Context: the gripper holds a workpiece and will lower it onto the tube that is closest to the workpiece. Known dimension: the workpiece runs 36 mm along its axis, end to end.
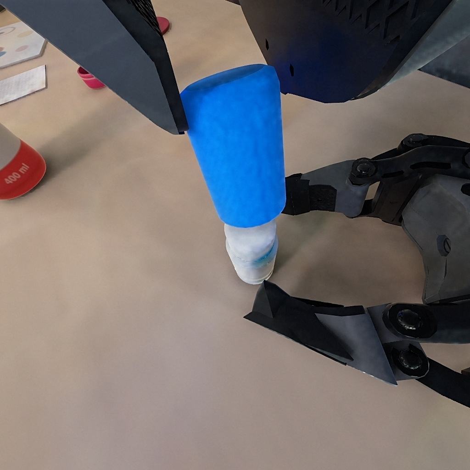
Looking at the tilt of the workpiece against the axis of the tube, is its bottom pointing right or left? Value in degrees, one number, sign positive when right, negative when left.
5
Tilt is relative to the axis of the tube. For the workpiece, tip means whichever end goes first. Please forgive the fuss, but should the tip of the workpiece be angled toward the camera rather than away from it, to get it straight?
No
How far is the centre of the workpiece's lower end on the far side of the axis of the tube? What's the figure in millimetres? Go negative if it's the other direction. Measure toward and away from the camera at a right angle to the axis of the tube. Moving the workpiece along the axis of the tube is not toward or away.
1.3
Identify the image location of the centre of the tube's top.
[249, 224]
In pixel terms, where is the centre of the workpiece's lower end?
[250, 203]
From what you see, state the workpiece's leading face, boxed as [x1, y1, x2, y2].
[217, 183, 286, 228]
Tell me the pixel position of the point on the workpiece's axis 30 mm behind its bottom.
[230, 107]
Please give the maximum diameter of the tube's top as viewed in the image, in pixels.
53 px
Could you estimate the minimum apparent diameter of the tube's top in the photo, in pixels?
46 px
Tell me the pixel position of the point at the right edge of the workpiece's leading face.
[285, 196]
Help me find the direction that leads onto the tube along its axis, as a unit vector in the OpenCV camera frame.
[0.12, 0.42, 0.90]
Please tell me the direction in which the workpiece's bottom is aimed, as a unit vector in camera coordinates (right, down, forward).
[0.22, 0.67, 0.71]
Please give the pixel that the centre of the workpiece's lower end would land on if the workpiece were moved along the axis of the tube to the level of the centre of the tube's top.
[251, 221]
